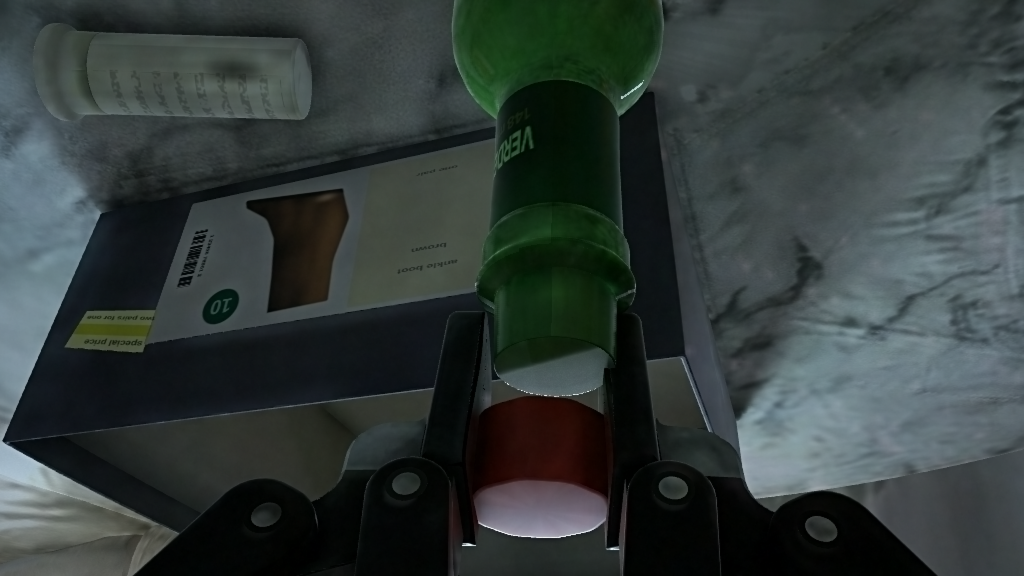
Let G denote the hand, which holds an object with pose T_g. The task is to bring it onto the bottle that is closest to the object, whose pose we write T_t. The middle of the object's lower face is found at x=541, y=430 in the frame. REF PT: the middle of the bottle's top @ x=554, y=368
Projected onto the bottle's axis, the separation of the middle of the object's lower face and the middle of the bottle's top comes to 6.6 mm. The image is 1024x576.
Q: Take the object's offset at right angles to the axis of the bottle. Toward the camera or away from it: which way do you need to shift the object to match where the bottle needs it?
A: Toward
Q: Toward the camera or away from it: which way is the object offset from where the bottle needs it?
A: Away
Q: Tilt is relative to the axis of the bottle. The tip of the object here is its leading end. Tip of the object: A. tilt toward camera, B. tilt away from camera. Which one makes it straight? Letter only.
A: A
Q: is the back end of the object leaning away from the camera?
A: no
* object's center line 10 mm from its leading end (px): x=540, y=485
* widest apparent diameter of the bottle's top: 123 px
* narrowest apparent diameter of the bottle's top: 60 px
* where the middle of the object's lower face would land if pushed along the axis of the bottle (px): x=542, y=396
